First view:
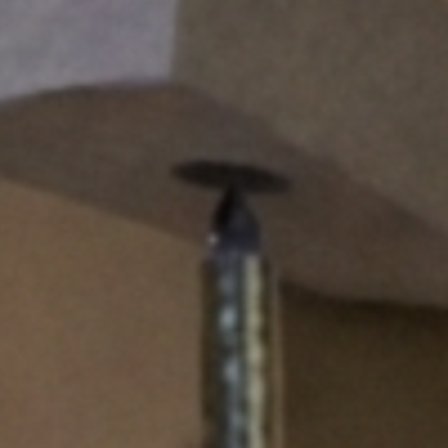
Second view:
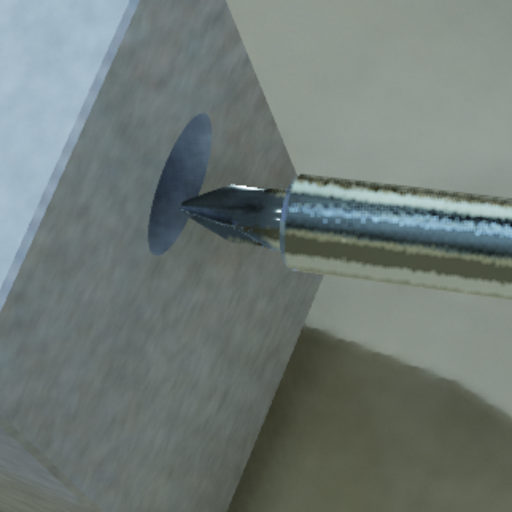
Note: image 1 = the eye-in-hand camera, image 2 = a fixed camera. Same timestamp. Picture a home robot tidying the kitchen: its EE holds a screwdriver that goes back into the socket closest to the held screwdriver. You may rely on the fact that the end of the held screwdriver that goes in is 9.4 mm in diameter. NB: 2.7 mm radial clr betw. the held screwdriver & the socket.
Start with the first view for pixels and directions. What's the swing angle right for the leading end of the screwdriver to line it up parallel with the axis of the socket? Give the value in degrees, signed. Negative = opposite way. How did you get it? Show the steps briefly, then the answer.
Leading end at (234, 186)
30 mm back along its center line: (241, 408)
If it were straight, that would be at (210, 412)
The difference has a component of 29.9 px right
At about 8.45 px/mm, that's 29.9 / 8.45 = 3.5 mm
Its tail end leans asin(3.5 / 30) = 7° that way, so its leading end points left
Final answer: 7
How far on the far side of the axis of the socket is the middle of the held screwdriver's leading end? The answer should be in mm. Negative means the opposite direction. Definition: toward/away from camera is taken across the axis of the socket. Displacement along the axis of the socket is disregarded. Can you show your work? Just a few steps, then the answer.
The first view: leading end at (234, 186), socket at (232, 178)
The second view: leading end at (182, 207), socket at (180, 184)
Let g be the gap along the axis, d the offset away from the first view's camera, and s the offset to the right in the first view
s ≈ 0.2 mm
In the first view it looks 1.0 mm out along the axis: 0.97 g + 0.25 d = 1.0
In the second view it looks 2.1 mm across the axis (down is positive): 0.76 d - 0.65 s = 2.1
Solving: g = 0.3 mm, d = 2.9 mm
Final answer: 2.9
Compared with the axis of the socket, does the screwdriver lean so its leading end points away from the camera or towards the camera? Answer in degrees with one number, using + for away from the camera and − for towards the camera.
10
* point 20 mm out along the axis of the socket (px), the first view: (217, 330)
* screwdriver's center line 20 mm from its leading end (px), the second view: (384, 232)
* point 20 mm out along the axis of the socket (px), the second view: (375, 253)
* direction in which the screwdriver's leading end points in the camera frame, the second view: [-0.89, -0.08, 0.45]
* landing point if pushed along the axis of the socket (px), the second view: (179, 206)
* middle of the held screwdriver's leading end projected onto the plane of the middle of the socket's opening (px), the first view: (234, 184)
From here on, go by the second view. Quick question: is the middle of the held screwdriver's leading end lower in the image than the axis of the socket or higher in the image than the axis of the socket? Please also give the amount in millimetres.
2.1 mm lower
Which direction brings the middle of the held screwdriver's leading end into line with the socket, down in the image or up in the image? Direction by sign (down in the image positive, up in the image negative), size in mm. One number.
-2.1
